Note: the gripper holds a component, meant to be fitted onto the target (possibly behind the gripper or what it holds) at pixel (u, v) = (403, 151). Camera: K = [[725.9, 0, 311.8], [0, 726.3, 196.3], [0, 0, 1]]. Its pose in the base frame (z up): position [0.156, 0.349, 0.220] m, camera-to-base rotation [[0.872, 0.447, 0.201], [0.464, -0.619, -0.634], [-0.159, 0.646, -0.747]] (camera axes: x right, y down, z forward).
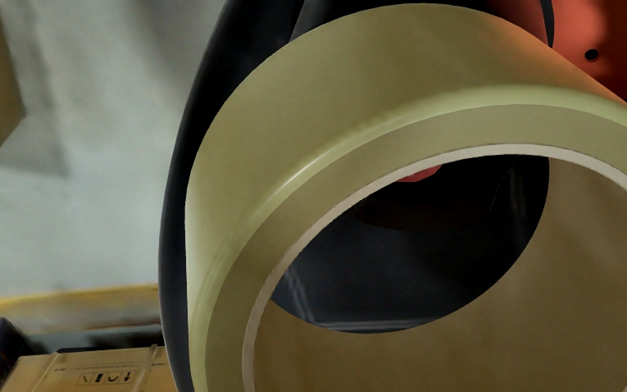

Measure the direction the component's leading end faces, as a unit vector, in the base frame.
[-0.20, -0.31, -0.93]
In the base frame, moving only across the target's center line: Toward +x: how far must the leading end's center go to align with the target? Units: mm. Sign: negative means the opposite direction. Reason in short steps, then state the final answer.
Move to the right ≈ 0.4 mm, along [0.89, 0.46, 0.00]
Move away from the viewer ≈ 0.2 mm, along [0.46, -0.89, 0.00]
x: 0.4 × 0.89 + 0.2 × 0.46 = 0.4 mm
Answer: 0.4
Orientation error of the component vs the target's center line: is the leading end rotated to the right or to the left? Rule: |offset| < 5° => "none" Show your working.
Leading end at (395, 207)
30 mm back along its center line: (434, 283)
If it were straight, that would be at (384, 303)
The difference has a component of 47.2 px to the right
At about 4.95 px/mm, that's 47.2 / 4.95 = 9.5 mm
Its back end leans asin(9.5 / 30) = 18° that way, so its leading end points to the left
Answer: Left
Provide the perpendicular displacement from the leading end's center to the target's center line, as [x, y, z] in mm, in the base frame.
[0.5, 0.0, 0.0]
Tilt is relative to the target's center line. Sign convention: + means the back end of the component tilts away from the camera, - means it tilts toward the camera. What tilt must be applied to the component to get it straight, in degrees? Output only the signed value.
+11
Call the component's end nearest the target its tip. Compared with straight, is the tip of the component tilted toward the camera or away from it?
The tip is tilted 11° away from the camera.
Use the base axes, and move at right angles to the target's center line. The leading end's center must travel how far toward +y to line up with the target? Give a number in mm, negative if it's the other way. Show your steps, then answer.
Move to the right ≈ 0.4 mm, along [0.89, 0.46, 0.00]
Move away from the viewer ≈ 0.2 mm, along [0.46, -0.89, 0.00]
y: 0.4 × 0.46 + 0.2 × -0.89 = 0.0 mm
Answer: 0.0
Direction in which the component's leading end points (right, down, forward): [-0.17, -0.50, 0.85]
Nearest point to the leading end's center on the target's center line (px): (397, 208)
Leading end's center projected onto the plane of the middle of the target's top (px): (401, 150)
